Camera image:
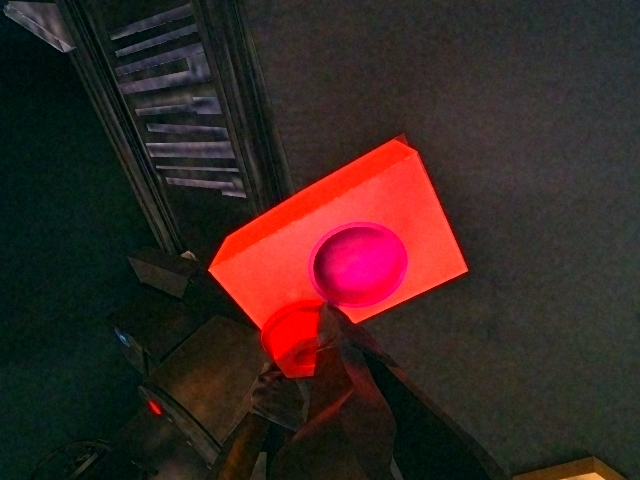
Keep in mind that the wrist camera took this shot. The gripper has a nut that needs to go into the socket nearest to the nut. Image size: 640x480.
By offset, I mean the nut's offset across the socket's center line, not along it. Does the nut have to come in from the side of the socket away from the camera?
Yes
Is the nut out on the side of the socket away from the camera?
Yes
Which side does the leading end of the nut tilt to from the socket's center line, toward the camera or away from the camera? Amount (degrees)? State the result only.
Toward, 11°
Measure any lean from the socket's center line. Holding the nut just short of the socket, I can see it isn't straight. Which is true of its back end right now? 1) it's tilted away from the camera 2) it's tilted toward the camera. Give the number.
1
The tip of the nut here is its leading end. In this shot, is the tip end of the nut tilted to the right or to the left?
It's tilted to the left.
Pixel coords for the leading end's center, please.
[302, 329]
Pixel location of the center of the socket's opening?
[357, 267]
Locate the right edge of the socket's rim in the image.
[402, 263]
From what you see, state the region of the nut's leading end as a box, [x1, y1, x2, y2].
[261, 299, 342, 355]
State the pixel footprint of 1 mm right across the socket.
2.3
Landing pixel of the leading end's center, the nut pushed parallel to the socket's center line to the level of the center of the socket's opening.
[303, 308]
